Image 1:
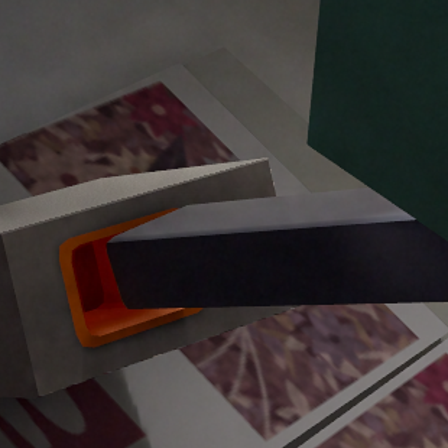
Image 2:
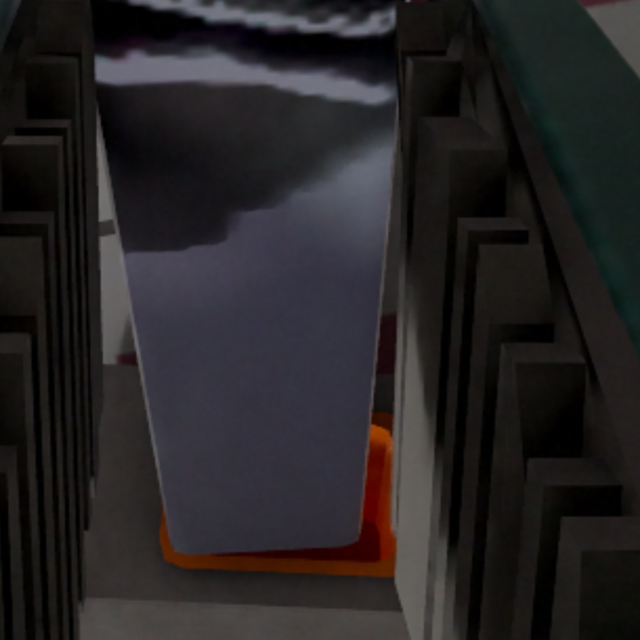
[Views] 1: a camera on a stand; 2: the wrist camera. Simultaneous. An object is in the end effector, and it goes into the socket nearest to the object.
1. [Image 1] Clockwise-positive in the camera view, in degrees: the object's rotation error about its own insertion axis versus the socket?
-5°
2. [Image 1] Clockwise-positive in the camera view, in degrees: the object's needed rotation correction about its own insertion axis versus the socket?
5°
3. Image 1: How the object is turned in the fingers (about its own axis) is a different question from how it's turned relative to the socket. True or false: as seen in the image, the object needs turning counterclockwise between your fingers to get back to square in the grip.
False
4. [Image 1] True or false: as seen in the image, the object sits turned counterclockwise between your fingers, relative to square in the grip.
True
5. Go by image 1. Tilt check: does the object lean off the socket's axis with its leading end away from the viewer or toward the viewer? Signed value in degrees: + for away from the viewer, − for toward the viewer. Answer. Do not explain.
-1
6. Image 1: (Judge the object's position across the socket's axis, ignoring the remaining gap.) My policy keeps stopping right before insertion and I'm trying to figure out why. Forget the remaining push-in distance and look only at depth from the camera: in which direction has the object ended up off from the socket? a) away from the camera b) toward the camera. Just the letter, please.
a
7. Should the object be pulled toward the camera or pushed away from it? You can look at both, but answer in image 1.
pulled
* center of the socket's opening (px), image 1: (134, 276)
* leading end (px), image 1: (157, 256)
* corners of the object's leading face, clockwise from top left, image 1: (99, 241), (192, 201), (213, 271), (122, 313)
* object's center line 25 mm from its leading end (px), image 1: (277, 249)
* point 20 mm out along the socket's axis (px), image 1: (225, 272)
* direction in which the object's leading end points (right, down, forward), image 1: [-0.60, 0.06, 0.80]
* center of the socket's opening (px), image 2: (288, 488)
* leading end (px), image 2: (262, 496)
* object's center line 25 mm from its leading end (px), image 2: (257, 367)
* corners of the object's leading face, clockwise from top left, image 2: (166, 446), (351, 435), (363, 549), (169, 560)
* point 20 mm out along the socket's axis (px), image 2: (291, 390)
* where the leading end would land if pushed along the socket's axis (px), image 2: (262, 510)
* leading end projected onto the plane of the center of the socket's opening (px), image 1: (144, 257)
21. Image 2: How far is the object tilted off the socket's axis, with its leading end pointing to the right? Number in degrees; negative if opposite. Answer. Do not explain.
+1
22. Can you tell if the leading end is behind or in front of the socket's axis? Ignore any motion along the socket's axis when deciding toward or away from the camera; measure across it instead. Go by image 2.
in front
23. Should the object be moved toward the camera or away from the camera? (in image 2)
away from the camera
